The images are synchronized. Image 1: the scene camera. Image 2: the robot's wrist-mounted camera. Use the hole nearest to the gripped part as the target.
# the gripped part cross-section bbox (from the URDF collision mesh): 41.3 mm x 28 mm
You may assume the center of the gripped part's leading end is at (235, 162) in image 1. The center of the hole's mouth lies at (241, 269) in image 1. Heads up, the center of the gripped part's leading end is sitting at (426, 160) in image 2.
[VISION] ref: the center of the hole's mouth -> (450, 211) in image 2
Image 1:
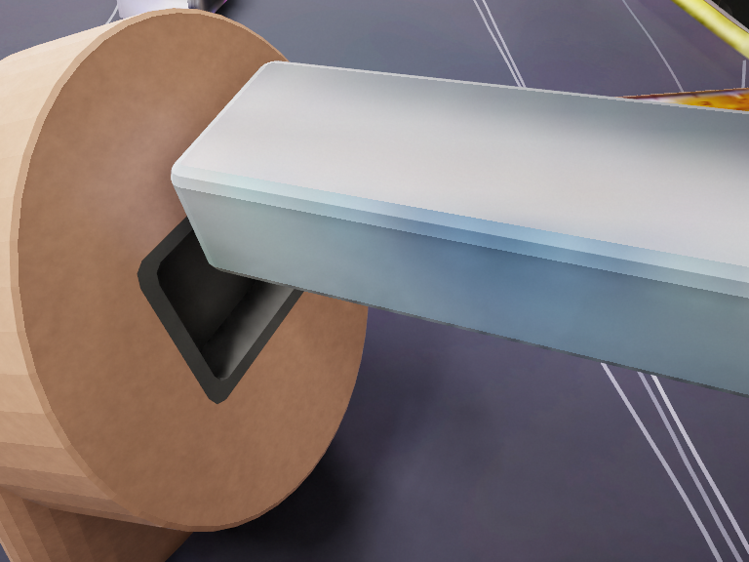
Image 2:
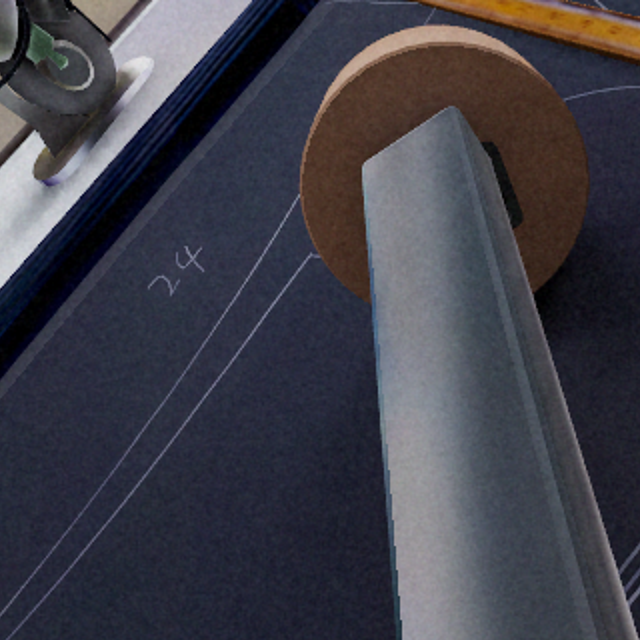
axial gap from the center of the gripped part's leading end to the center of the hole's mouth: 11.7 mm
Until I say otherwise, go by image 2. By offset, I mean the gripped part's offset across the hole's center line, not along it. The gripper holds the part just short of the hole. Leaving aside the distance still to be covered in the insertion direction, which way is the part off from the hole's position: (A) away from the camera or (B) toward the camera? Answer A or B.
B
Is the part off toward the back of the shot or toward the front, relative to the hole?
Toward the front
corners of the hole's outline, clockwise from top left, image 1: (259, 160), (310, 267), (221, 387), (151, 271)
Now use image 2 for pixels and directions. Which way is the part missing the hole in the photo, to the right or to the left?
It's missing it to the left.
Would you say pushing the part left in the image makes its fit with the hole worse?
Yes
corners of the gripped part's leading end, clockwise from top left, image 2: (360, 162), (452, 101), (489, 159), (405, 210)
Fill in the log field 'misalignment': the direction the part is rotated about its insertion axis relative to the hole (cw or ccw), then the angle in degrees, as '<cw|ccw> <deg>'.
ccw 9
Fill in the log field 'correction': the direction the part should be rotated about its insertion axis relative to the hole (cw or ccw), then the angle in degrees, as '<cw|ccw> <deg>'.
cw 9
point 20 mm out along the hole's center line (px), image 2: (454, 233)
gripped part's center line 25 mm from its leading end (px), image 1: (336, 179)
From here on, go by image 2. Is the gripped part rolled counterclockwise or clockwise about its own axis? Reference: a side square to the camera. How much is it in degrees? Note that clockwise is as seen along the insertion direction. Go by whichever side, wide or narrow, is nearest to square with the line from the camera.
25 degrees counterclockwise
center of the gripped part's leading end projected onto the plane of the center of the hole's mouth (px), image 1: (195, 168)
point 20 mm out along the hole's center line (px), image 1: (309, 264)
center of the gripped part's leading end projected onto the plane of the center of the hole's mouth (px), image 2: (425, 149)
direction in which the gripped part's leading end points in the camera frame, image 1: [-0.90, -0.20, 0.39]
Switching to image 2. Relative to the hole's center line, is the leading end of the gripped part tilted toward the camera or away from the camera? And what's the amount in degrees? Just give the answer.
16 degrees toward
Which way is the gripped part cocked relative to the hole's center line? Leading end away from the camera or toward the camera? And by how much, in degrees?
16 degrees toward
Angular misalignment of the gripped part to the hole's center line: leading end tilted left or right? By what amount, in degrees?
1 degree left
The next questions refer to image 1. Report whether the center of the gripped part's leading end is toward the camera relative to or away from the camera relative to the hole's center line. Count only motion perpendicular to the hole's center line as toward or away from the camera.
toward
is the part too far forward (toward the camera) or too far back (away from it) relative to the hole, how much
too far forward, 11.6 mm
